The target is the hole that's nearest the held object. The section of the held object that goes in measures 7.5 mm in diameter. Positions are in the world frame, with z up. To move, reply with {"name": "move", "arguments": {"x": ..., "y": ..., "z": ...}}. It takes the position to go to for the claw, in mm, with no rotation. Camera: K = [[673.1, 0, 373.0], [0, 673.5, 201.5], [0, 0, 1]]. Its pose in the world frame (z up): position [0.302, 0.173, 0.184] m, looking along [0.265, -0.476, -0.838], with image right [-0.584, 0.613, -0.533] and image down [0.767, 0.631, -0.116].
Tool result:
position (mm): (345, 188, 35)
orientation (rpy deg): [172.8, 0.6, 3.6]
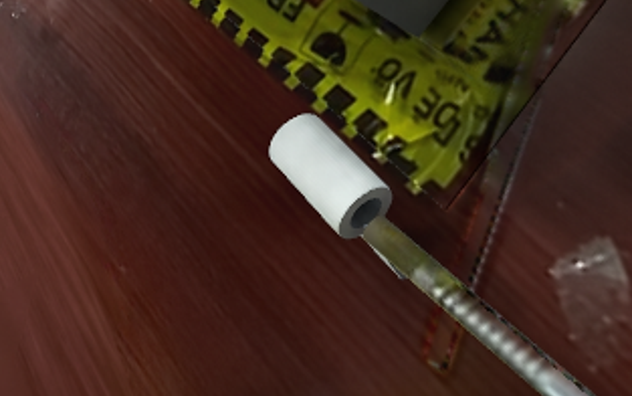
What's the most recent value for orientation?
[172.8, 0.6, 3.6]

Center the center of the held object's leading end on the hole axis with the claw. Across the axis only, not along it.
{"name": "move", "arguments": {"x": 344, "y": 188, "z": 35}}
